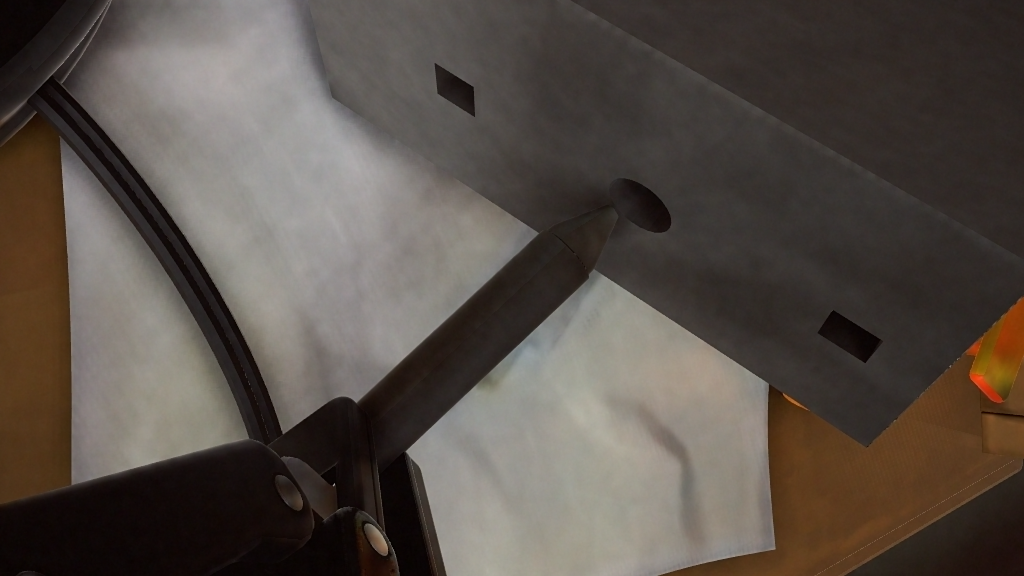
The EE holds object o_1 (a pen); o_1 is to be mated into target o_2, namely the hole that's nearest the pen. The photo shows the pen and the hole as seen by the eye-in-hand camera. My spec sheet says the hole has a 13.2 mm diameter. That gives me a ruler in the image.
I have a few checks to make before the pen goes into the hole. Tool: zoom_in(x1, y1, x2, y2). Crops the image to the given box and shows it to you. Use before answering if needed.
zoom_in(400, 100, 750, 450)
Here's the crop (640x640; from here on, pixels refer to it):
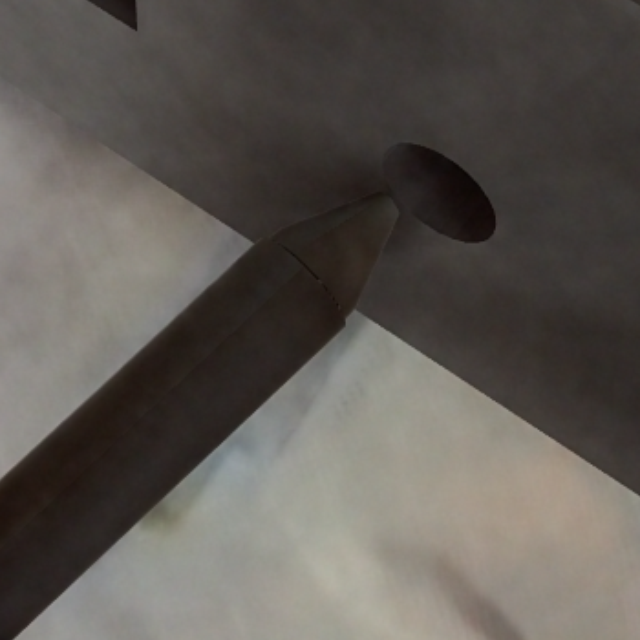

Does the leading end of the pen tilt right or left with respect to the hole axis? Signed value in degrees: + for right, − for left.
7

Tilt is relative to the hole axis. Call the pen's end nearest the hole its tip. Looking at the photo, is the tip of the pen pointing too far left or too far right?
It's pointing too far right.

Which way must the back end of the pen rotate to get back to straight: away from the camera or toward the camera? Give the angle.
Toward the camera, 13°

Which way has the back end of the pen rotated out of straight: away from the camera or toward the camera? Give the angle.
Away from the camera, 13°

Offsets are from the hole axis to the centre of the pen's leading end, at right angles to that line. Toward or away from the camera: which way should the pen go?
Toward the camera

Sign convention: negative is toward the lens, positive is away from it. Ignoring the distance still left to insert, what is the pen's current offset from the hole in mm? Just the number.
4
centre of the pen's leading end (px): [391, 199]
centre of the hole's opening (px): [438, 193]
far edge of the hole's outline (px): [417, 218]
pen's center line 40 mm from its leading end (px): [97, 474]
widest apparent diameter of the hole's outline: 136 px
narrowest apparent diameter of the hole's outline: 67 px
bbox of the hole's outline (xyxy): [382, 142, 496, 242]
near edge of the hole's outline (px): [461, 167]
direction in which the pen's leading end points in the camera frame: [0.72, -0.67, 0.14]
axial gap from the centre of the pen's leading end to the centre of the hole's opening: 2 mm
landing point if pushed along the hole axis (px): [400, 189]
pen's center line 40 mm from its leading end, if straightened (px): [144, 496]
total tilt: 14°
